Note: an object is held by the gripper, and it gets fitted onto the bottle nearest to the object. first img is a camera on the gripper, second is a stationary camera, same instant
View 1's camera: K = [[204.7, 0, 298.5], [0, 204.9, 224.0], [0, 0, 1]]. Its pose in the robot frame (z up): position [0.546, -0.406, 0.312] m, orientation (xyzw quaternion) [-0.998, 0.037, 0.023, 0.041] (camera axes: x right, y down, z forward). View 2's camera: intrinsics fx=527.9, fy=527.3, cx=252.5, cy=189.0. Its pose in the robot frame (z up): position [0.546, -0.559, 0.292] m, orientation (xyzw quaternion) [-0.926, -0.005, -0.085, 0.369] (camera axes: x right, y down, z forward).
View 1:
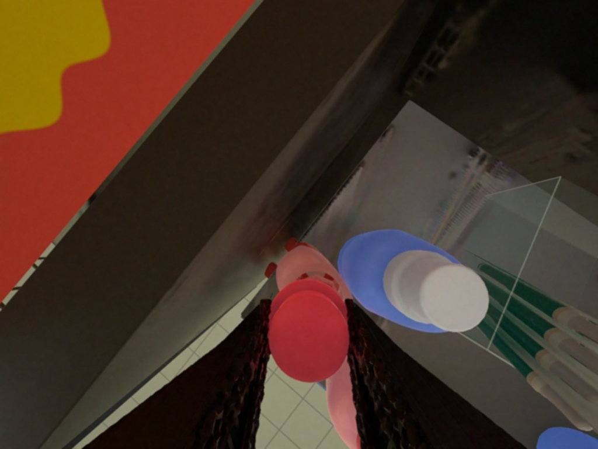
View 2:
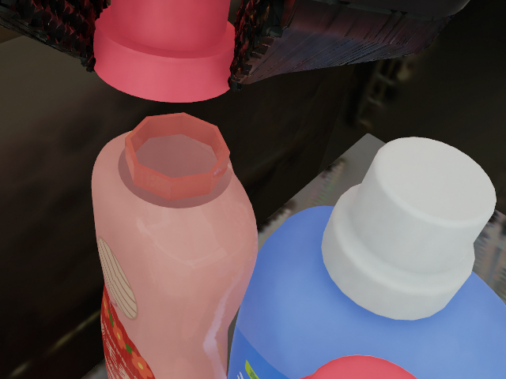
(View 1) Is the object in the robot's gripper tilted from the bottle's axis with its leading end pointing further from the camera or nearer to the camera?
further

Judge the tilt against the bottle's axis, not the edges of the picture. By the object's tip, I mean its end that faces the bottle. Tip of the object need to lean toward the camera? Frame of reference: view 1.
Yes

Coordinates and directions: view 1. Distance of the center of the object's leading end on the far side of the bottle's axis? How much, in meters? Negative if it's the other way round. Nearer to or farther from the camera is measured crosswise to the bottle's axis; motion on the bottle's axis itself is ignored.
0.000

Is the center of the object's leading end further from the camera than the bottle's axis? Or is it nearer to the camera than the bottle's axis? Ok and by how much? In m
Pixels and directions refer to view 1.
0.000 m
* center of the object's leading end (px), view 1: (308,318)
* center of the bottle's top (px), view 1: (316,302)
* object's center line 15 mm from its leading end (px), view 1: (308,327)
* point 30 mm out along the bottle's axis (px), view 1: (318,322)
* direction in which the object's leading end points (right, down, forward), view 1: [0.04, 0.21, 0.98]
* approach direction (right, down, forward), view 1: [0.05, 0.08, 1.00]
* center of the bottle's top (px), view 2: (177,144)
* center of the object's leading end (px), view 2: (166,65)
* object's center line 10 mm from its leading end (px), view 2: (169,28)
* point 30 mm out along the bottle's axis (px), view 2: (184,57)
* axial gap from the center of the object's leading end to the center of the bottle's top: 0.026 m
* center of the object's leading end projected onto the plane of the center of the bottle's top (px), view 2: (162,142)
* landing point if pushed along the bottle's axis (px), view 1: (308,302)

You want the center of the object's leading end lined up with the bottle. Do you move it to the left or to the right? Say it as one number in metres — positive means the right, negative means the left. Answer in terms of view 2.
0.005

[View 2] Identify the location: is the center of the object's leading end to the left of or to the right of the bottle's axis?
left
